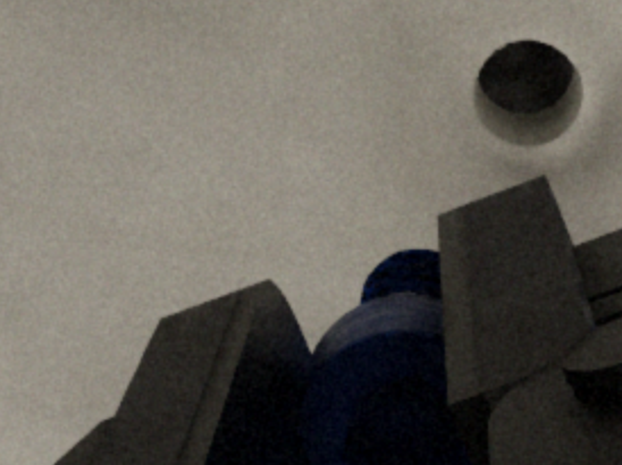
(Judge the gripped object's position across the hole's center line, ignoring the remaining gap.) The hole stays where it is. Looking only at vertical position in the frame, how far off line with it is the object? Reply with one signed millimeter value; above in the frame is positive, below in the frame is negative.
-6.1 mm

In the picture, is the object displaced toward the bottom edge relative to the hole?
Yes

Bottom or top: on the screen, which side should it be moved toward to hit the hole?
top

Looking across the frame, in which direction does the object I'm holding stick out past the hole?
To the left.

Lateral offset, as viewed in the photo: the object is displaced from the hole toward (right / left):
Left
